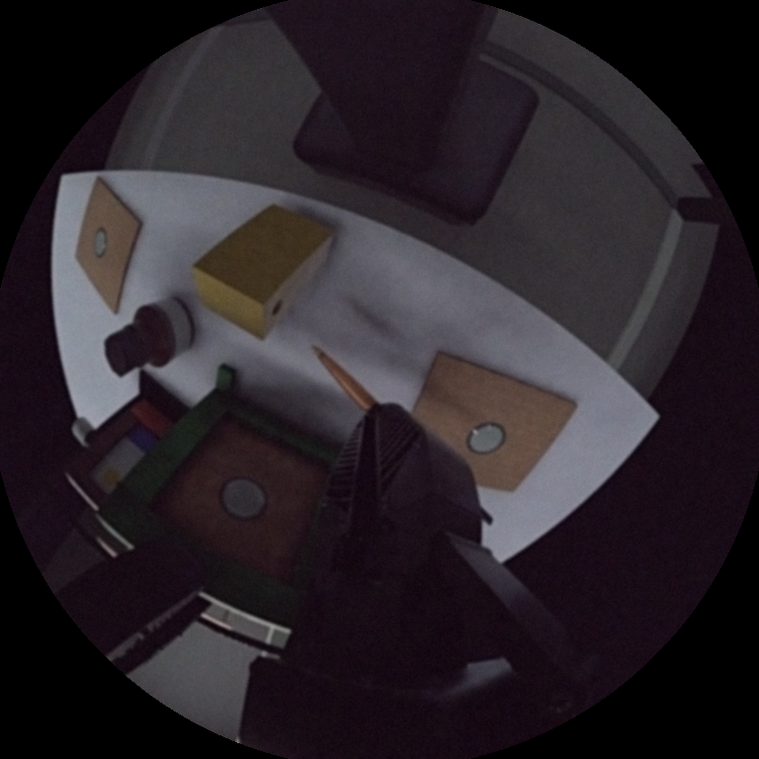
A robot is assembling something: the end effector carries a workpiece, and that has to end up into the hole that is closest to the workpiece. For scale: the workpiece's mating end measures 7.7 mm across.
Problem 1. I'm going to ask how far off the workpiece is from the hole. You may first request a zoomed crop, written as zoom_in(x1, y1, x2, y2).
zoom_in(210, 270, 360, 420)
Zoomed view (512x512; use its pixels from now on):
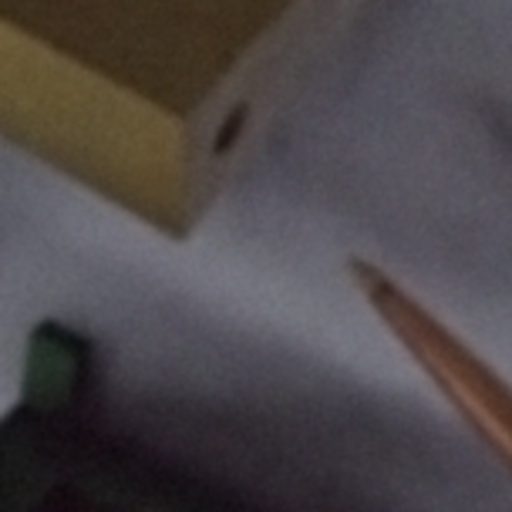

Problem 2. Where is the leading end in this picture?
x=348, y=257

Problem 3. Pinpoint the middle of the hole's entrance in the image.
x=231, y=128

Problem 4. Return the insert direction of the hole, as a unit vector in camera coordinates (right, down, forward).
[-0.86, -0.49, -0.15]

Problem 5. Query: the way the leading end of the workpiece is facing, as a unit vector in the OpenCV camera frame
[-0.69, -0.71, -0.13]

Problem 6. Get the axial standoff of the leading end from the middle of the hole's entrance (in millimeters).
22.5

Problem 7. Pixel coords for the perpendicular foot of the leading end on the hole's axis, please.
x=370, y=206

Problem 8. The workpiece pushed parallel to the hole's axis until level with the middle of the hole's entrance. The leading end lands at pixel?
x=216, y=183

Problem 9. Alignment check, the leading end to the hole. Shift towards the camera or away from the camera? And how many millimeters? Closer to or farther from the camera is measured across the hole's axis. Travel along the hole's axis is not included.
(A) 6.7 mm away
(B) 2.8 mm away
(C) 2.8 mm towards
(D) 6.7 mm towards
D

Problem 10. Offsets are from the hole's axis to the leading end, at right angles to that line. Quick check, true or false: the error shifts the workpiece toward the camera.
False

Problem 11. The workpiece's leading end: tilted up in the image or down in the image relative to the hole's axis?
Up

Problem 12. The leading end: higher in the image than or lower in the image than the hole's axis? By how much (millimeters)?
7.6 mm lower

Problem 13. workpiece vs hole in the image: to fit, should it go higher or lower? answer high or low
high
